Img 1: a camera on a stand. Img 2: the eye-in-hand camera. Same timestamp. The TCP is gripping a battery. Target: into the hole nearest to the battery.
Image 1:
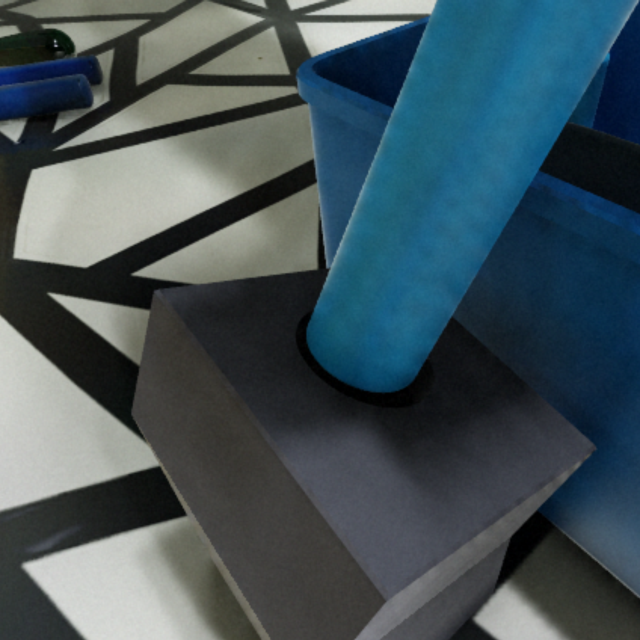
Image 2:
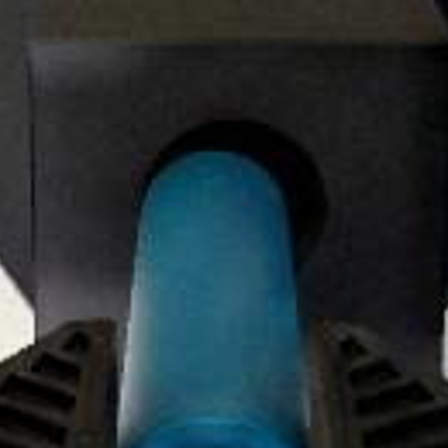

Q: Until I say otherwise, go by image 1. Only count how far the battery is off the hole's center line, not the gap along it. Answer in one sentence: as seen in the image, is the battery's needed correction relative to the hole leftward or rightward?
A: Its needed correction is rightward.
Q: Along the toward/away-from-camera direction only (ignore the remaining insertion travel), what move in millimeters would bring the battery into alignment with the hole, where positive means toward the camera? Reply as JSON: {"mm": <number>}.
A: {"mm": -2.4}
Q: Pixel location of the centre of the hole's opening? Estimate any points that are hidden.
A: [366, 352]
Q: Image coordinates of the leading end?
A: [361, 351]
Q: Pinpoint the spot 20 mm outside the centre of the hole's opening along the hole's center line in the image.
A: [420, 247]
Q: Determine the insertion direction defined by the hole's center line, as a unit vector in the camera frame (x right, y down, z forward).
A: [-0.35, 0.72, 0.60]
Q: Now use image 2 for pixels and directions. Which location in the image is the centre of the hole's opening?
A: [233, 209]
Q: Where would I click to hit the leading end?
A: [213, 217]
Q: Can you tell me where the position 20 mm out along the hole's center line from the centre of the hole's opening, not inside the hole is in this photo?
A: [237, 276]
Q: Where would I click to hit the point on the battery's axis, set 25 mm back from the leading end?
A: [213, 305]
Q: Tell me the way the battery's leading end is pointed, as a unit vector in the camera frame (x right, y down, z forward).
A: [0.02, -0.24, 0.97]
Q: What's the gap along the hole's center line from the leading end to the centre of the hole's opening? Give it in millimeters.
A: 1.3 mm
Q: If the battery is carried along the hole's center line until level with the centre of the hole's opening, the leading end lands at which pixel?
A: [213, 213]
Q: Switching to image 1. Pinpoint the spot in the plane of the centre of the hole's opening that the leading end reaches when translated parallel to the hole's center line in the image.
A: [358, 358]
